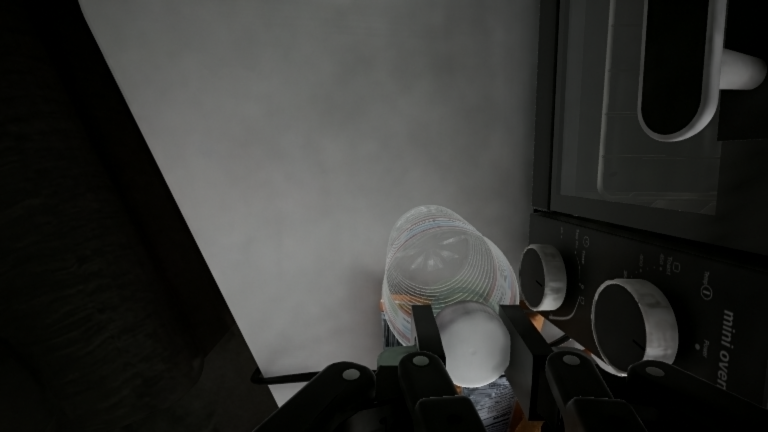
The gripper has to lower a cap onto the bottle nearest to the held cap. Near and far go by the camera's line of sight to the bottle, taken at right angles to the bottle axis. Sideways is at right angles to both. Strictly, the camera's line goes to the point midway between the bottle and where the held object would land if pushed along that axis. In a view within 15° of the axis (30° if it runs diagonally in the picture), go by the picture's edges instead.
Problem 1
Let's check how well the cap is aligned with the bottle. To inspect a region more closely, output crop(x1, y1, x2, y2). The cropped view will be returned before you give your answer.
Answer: crop(410, 240, 560, 390)
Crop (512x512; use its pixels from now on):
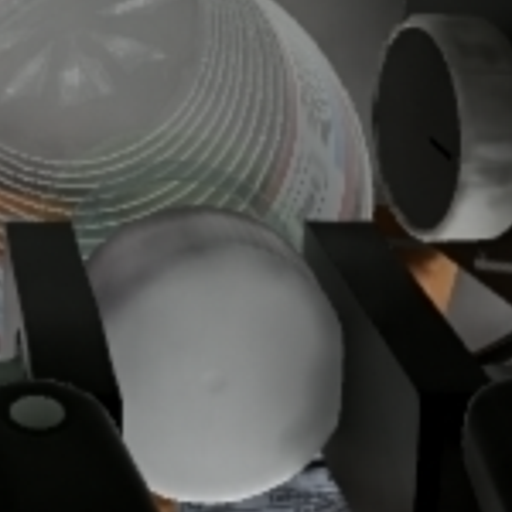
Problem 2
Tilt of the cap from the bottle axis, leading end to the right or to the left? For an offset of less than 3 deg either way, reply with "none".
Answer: none
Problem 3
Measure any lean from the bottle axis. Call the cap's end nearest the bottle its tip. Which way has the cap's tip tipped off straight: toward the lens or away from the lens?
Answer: Toward the lens, by 4°.
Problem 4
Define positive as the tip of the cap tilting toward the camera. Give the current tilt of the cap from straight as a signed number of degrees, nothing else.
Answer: 4
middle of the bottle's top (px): (175, 285)
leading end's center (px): (192, 330)
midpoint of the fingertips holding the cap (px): (182, 299)
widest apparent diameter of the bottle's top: 253 px
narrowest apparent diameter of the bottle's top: 237 px
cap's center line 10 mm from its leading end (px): (212, 376)
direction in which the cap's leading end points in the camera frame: [-0.02, -0.18, 0.98]
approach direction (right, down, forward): [0.03, -0.12, 0.99]
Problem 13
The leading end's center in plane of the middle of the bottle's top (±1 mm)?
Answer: no
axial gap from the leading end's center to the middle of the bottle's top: 0.0131 m
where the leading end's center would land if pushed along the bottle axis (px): (174, 285)
